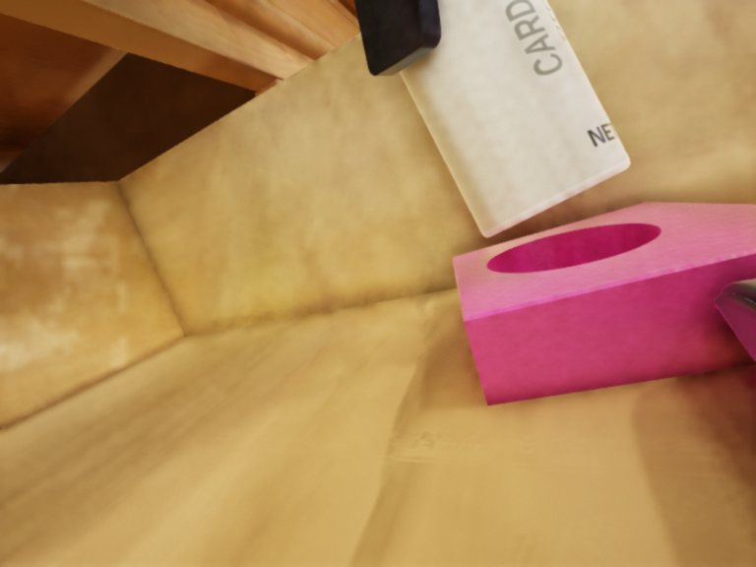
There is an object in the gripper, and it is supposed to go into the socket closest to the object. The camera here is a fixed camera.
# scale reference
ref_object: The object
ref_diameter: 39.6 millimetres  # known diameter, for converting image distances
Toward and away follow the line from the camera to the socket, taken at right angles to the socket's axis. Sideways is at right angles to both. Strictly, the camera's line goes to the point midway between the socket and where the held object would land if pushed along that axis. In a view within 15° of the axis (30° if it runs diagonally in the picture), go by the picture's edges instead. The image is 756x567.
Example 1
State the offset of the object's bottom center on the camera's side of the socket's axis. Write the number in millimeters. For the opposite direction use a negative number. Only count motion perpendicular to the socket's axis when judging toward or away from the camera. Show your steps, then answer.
Bottom at (551, 206), socket at (563, 247)
Gap along the axis ≈ 13.0 mm
Pushed straight in, it lands at (560, 250)
Its miss has a component of 2.4 px toward the camera
Scale that way ≈ 0.76 px/mm
Offset = 2.4 / 0.76 = 3.2 mm
So: 3.2

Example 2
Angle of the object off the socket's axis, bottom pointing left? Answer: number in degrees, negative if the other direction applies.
-13

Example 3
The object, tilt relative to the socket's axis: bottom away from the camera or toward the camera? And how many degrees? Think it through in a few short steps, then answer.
If it were straight, the object would be seen about 84° from end-on
It's seen about 90° from end-on
Its top leans 90 - 84 = 6° away from the camera, so its bottom points toward the camera
So: Toward, 6°
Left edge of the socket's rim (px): (487, 263)
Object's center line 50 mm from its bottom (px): (471, 51)
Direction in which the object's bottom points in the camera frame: [0.45, 0.89, -0.02]
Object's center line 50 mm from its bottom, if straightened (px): (509, 15)
